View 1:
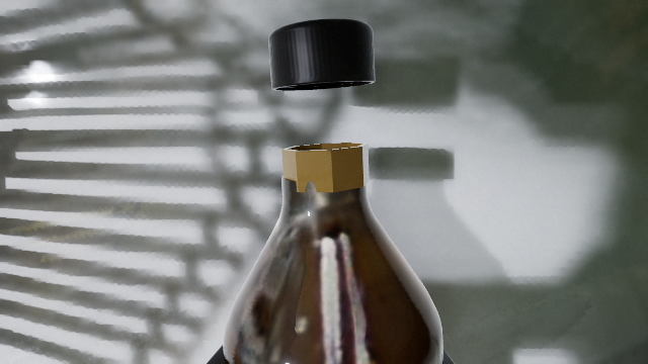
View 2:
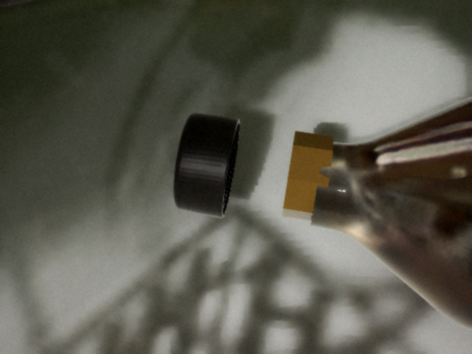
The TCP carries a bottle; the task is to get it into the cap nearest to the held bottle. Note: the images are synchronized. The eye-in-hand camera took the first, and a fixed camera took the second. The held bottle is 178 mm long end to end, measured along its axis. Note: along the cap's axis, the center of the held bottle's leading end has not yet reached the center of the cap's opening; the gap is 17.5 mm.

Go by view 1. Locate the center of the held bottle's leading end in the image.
(325, 145)
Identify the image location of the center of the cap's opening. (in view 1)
(323, 85)
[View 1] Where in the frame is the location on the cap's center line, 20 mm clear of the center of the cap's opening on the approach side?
(327, 152)
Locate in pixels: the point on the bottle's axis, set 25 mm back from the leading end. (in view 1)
(329, 225)
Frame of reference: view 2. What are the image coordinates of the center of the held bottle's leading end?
(287, 173)
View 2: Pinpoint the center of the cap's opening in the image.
(230, 168)
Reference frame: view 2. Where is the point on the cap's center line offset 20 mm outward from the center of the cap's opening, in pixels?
(294, 179)
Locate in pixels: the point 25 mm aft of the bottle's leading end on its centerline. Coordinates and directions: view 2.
(371, 185)
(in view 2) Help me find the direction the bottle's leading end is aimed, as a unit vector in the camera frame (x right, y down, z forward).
[-0.98, -0.15, 0.11]
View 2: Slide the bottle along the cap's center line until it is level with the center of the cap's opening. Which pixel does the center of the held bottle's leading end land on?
(230, 164)
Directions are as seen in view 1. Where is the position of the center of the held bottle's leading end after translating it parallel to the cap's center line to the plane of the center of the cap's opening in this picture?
(321, 84)
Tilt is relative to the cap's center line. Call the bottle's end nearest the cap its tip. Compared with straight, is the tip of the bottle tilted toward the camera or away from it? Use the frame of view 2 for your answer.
The tip is tilted 2° away from the camera.
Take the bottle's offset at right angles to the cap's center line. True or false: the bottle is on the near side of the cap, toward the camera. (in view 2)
True
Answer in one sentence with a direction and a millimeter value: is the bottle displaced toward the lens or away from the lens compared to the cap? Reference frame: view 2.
It is displaced 3.1 mm toward the lens.
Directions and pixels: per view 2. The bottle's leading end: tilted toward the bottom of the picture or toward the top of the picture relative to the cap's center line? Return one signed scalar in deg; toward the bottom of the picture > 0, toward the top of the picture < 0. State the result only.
1
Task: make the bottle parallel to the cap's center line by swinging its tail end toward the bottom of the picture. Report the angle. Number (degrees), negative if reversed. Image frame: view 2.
1
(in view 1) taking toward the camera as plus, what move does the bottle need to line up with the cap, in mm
-3.4 mm
